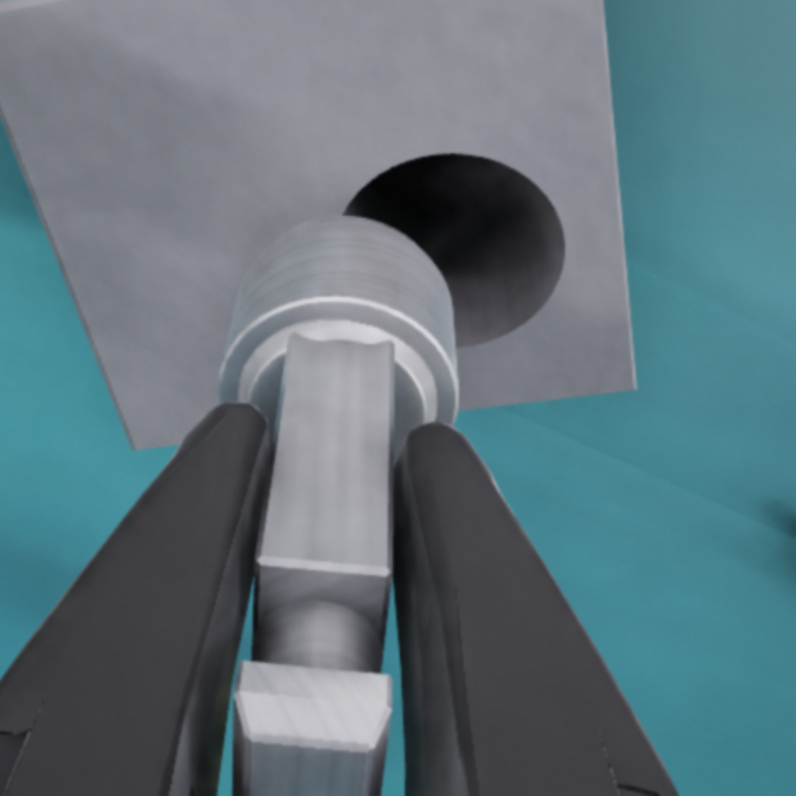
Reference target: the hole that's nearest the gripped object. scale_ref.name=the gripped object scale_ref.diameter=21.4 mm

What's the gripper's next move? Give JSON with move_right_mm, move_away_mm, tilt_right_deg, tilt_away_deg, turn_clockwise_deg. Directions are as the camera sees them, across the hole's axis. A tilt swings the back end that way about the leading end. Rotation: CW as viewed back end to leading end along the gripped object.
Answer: {"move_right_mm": 11.1, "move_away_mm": 6.5, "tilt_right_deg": 0, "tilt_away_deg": 2, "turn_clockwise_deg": 0}
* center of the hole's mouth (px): (447, 256)
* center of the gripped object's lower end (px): (345, 299)
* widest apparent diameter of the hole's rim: 232 px
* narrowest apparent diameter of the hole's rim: 193 px
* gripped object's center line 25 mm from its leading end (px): (332, 463)
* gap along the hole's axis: 18.5 mm
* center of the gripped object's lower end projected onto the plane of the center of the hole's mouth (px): (351, 208)
